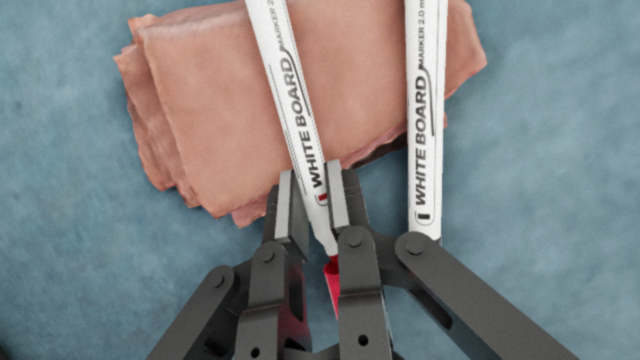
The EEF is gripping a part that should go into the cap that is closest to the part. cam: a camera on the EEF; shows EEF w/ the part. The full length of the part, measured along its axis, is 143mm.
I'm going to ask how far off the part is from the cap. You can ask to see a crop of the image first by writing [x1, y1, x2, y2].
[280, 200, 380, 300]
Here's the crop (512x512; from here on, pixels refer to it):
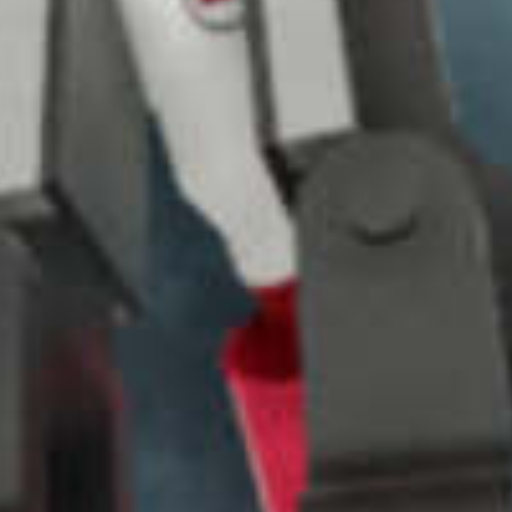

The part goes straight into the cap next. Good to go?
Yes. It's lined up and straight, so push it straight in.

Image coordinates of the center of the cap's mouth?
[294, 339]

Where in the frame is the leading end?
[284, 318]

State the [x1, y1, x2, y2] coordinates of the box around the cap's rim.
[229, 300, 359, 382]

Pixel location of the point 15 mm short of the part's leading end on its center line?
[248, 186]

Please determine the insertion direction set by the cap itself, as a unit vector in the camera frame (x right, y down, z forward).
[0.26, 0.93, 0.27]

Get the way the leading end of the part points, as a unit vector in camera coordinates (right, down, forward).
[0.24, 0.93, 0.28]

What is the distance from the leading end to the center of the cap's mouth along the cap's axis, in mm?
1 mm

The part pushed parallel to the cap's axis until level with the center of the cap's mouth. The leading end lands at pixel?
[287, 330]
